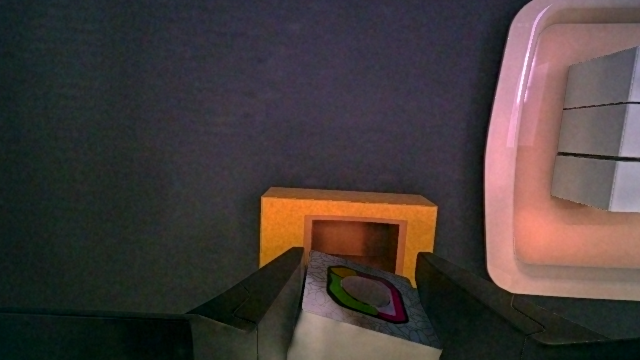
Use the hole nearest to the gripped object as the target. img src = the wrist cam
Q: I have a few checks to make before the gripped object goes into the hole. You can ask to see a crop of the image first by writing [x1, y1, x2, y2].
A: [230, 150, 440, 360]
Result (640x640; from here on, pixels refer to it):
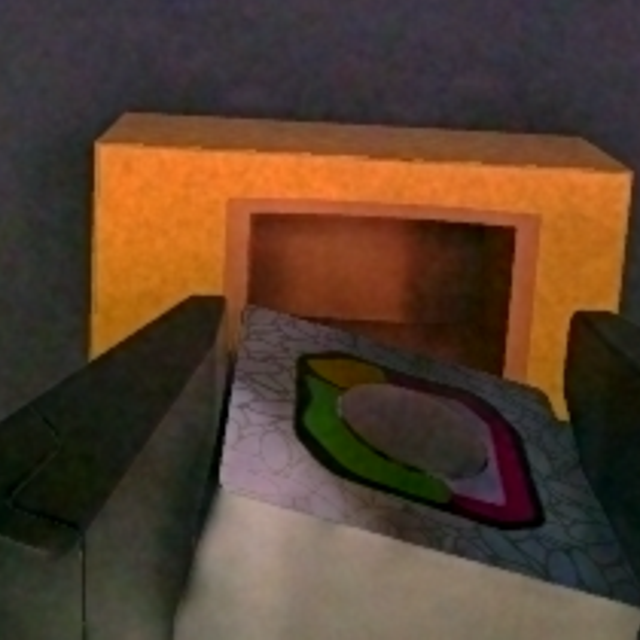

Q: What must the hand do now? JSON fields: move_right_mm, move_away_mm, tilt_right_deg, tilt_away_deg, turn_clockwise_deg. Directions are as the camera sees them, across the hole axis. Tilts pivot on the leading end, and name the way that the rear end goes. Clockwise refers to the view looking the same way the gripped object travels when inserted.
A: {"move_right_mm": 4.7, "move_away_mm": -3.1, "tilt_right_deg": 1, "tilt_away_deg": -3, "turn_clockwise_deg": -14}

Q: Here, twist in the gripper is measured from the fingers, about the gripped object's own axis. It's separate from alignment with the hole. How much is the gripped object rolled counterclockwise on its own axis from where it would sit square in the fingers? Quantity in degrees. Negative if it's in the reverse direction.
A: -15

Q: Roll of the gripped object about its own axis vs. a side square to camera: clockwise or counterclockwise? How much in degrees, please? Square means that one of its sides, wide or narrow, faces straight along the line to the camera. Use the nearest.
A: Clockwise, 24 degrees

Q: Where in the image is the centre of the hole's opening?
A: (377,296)

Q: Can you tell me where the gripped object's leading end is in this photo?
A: (368,423)

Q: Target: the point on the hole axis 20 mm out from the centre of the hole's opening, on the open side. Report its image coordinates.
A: (390,348)

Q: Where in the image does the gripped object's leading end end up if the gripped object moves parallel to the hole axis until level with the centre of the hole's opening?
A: (352,320)
